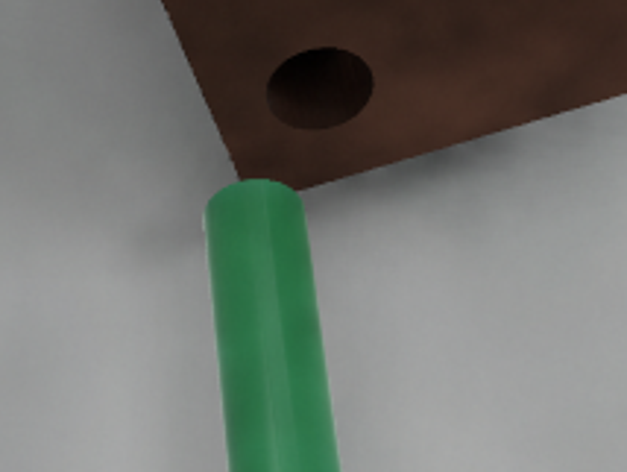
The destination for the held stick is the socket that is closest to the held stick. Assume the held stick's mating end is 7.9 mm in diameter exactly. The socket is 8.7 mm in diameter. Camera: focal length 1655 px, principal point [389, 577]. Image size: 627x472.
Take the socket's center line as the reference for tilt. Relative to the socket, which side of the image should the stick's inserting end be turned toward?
Left
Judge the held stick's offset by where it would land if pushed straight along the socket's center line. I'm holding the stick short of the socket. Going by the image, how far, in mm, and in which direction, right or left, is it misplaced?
7.0 mm, left
